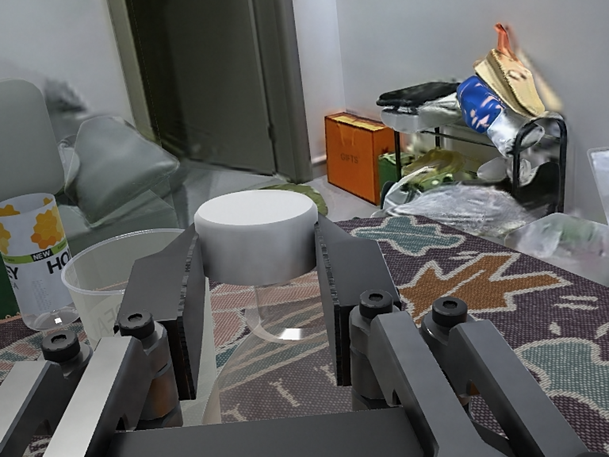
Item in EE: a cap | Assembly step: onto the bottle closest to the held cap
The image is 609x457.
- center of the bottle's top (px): (306, 302)
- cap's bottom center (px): (260, 260)
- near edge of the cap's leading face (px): (261, 285)
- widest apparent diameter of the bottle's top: 125 px
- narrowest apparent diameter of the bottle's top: 61 px
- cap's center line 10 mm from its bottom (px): (257, 225)
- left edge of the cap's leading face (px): (199, 265)
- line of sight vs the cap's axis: 67.7 deg
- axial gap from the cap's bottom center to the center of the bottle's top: 20.2 mm
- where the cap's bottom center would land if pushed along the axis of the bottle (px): (270, 324)

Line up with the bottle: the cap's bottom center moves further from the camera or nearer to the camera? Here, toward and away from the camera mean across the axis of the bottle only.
further

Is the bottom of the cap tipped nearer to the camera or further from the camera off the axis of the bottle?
nearer

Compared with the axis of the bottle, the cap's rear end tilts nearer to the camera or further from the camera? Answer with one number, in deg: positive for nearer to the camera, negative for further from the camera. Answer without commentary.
-2.8

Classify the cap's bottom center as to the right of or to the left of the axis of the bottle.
left

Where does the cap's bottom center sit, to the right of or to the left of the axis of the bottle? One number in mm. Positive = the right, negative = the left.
-11.3

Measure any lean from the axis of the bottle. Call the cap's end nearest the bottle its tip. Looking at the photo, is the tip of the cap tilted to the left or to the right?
To the left.
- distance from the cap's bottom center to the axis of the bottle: 14.7 mm
